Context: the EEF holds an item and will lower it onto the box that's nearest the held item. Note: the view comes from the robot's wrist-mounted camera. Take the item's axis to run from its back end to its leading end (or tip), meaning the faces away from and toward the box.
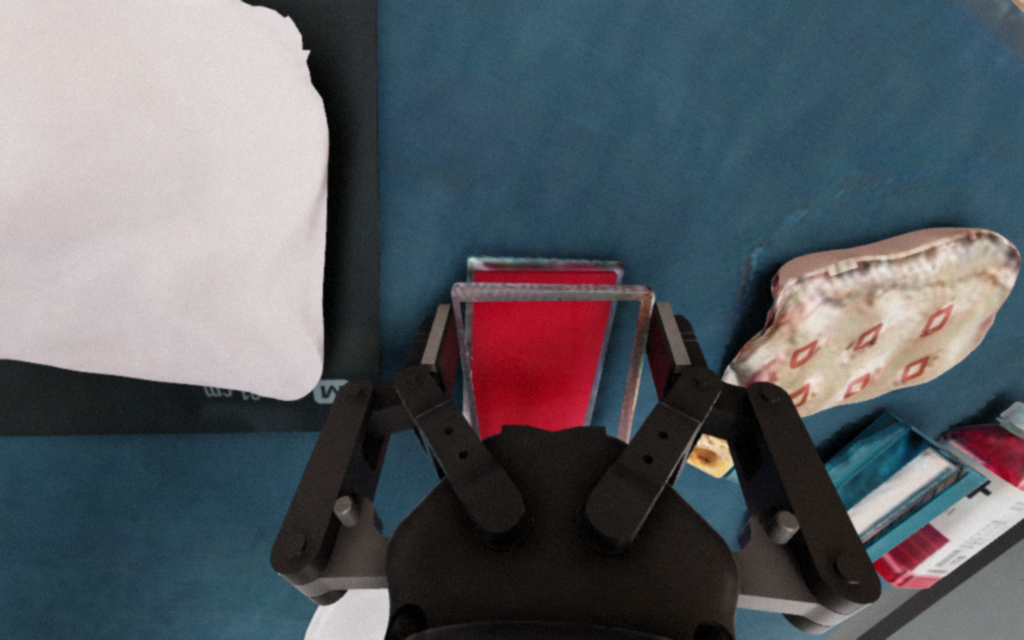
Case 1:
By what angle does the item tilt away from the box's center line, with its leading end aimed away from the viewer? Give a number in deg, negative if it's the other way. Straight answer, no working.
-2

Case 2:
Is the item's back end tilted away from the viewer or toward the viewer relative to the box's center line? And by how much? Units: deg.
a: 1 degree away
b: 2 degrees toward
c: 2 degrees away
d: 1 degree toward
c

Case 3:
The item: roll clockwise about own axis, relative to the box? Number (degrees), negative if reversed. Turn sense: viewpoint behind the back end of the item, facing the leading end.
-8

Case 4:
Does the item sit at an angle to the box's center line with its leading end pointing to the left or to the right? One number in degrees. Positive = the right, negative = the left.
15

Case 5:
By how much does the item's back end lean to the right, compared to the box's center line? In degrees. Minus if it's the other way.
-15

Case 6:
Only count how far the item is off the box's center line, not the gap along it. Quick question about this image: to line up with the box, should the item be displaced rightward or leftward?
It should be displaced leftward.

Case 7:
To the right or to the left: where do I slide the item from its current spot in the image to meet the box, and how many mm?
To the left, 2 mm

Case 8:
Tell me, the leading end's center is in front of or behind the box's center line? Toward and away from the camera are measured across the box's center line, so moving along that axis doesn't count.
In front

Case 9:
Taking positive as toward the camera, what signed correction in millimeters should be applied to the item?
-3 mm

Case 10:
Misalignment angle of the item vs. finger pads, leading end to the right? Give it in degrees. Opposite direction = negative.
-1
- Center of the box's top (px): (536, 369)
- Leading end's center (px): (550, 396)
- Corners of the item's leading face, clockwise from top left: (451, 282), (657, 280), (620, 475), (480, 472)
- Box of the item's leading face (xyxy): [451, 280, 657, 475]
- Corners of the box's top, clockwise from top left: (474, 272), (618, 273), (581, 440), (467, 449)
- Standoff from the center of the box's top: 28 mm
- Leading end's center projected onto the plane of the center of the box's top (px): (537, 363)
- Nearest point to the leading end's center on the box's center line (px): (549, 402)
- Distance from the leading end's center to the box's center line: 4 mm
